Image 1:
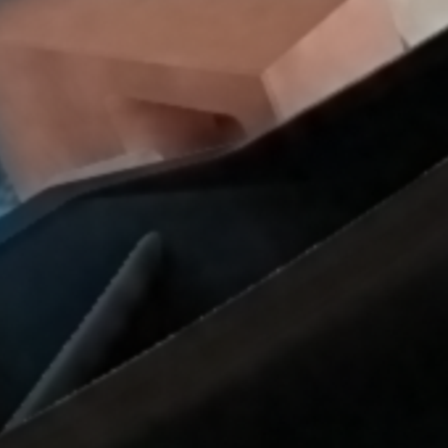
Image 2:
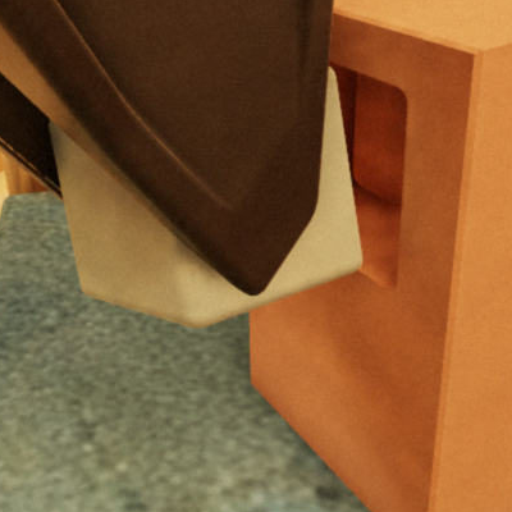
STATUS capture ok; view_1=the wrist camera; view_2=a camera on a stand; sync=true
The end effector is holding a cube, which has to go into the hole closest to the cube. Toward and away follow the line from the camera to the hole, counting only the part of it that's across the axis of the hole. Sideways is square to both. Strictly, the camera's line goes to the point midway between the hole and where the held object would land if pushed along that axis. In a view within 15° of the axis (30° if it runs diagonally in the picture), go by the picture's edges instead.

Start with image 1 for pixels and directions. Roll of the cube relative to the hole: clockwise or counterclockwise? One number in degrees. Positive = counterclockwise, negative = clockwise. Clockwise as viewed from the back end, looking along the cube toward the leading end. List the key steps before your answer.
Across its leading end, its midline runs from x=100, y=156 to x=234, y=297
Matched to the hole, that would run from x=120, y=154 to x=212, y=296
So it's rolled about 19° counterclockwise
Final answer: 19
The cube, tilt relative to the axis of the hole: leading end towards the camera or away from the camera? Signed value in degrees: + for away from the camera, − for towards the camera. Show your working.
If it were straight, the cube would be seen about 64° from end-on
It's seen about 64° from end-on
Its back end leans 64 - 64 = 0°
Final answer: 0
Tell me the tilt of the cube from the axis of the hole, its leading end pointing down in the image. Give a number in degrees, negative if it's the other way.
-11
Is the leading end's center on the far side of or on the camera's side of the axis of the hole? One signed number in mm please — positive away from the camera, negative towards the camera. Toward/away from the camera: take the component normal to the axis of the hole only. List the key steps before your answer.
Image 1: leading end at x=169, y=229, hole at x=203, y=194
Image 2: leading end at x=279, y=166, hole at x=326, y=158
Let g be the gap along the axis, d the offset away from image 1's camera, and s the offset downward in image 1
s ≈ 0.5 mm
In image 1 it looks 5.7 mm out along the axis: 0.88 g + 0.48 d = 5.7
In image 2 it looks -0.6 mm across the axis (down is positive): 1.0 d - 0.08 s = -0.6
Solving: g = 6.8 mm, d = -0.6 mm
Final answer: -0.6
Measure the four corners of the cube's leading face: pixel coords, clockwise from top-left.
x=55, y=170, x=152, y=139, x=293, y=290, x=182, y=302
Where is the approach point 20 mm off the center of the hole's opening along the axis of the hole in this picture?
x=84, y=295
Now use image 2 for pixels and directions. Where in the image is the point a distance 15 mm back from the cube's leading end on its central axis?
x=177, y=192
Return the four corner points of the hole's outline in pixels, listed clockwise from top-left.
x=265, y=36, x=409, y=91, x=395, y=296, x=267, y=206
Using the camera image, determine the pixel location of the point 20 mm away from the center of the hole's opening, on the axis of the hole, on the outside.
x=181, y=199
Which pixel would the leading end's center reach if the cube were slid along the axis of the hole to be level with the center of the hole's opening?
x=326, y=153
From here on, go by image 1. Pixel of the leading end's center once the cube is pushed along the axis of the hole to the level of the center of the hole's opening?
x=207, y=195
